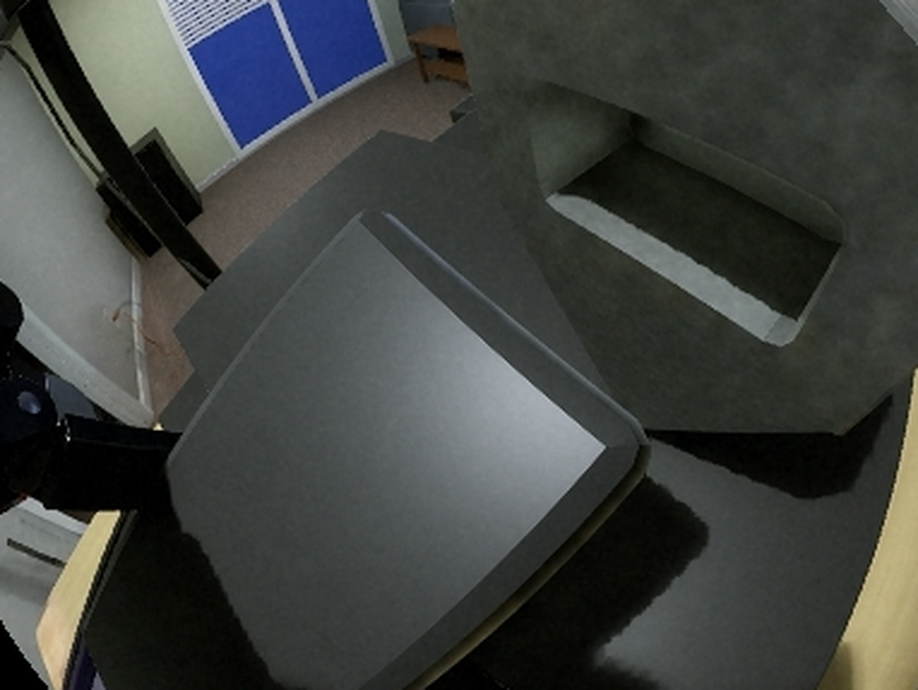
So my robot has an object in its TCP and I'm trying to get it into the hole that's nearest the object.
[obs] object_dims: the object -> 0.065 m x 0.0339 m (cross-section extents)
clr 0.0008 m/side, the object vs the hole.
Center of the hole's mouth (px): [655, 205]
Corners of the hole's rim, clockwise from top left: [519, 72], [858, 220], [784, 355], [541, 202]
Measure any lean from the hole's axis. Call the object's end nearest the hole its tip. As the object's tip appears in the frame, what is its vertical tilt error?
Tip tilted up
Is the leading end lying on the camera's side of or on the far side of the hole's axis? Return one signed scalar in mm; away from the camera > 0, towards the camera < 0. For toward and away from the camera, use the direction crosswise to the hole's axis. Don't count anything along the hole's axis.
+9.7
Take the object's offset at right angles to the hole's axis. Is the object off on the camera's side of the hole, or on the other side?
the other side
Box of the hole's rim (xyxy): [519, 72, 858, 355]
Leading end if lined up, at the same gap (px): [527, 317]
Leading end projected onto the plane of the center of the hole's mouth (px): [631, 223]
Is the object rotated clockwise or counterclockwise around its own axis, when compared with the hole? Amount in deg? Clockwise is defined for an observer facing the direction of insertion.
5° clockwise
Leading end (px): [513, 326]
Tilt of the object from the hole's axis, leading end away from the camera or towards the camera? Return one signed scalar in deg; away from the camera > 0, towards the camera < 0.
-11
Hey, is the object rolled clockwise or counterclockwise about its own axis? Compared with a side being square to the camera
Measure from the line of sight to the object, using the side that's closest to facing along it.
Counterclockwise
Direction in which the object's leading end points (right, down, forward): [0.65, -0.73, 0.20]
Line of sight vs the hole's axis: 51°
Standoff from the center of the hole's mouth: 32.2 mm
